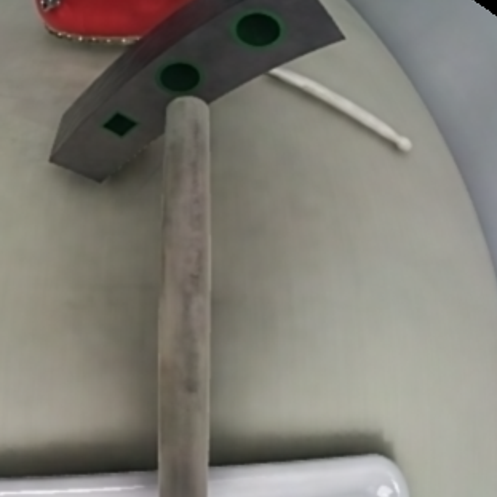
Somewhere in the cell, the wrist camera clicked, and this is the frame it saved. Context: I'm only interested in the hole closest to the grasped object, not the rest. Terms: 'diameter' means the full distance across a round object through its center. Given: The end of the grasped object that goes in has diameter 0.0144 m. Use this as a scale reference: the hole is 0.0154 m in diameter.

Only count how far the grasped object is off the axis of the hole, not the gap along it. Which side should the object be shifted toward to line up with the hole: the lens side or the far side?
the far side

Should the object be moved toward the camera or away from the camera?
away from the camera

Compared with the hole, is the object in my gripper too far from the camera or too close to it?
It's too close to the camera.

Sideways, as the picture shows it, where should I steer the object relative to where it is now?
Further left

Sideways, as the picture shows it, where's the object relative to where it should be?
Too far right

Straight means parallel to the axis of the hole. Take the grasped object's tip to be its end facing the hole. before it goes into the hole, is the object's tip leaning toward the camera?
yes
